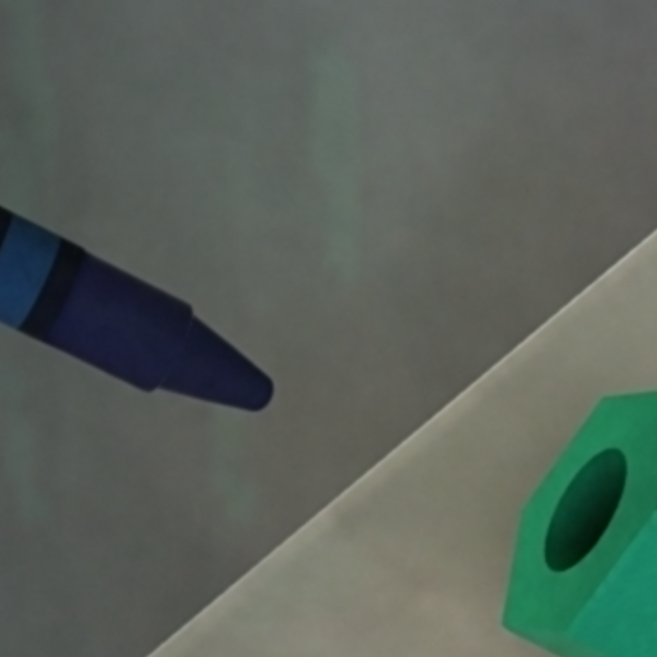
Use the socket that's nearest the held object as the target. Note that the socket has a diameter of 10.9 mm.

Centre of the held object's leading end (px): [270, 399]
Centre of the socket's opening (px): [584, 509]
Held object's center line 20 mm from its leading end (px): [42, 285]
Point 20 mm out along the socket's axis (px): [371, 394]
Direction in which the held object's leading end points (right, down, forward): [0.86, 0.40, 0.32]
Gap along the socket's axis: 24.5 mm
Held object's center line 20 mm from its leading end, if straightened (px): [45, 279]
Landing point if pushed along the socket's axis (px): [523, 533]
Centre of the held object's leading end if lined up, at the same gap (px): [321, 366]

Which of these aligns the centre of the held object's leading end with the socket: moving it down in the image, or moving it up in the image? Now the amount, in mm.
Up, 4.0 mm

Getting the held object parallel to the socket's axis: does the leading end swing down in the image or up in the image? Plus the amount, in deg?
Down, 1 deg

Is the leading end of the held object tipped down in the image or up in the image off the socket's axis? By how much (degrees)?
Up, 1 deg

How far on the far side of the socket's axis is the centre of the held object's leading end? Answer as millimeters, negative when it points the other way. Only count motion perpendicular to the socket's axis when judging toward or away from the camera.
8.8

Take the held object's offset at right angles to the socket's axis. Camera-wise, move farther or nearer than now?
Nearer

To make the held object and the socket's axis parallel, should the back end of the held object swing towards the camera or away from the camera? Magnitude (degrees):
Towards, 1 deg
